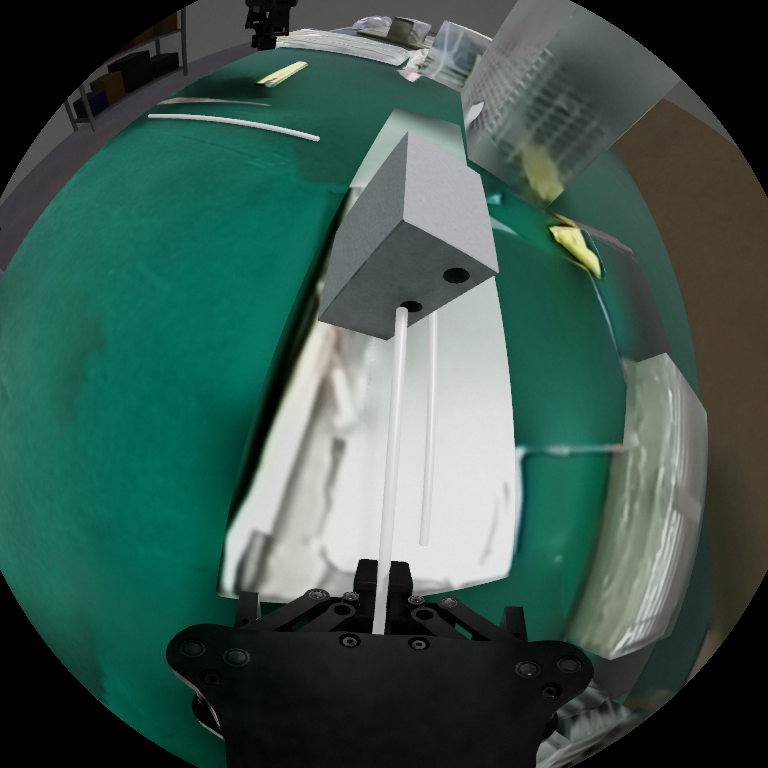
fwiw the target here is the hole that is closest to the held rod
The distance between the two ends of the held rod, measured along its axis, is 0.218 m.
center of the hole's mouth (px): [411, 306]
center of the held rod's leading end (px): [402, 308]
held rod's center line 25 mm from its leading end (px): [398, 369]
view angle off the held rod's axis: 63 degrees
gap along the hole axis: 2.9 mm
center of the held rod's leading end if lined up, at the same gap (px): [411, 312]
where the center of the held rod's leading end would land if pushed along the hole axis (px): [402, 302]
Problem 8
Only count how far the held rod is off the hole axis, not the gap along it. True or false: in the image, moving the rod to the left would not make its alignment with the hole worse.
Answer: False
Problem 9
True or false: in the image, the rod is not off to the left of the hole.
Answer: False
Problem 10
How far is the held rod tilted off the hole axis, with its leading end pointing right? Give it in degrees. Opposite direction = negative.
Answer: 0
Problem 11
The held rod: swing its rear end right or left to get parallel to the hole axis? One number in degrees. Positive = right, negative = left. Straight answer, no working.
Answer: 0
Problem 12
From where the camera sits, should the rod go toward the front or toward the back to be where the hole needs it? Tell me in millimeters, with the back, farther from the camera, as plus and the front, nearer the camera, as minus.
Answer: +2.9 mm
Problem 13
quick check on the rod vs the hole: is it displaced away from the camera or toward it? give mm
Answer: toward the camera, 2.9 mm
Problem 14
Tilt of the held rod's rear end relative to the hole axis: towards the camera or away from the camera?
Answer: away
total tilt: 3 degrees
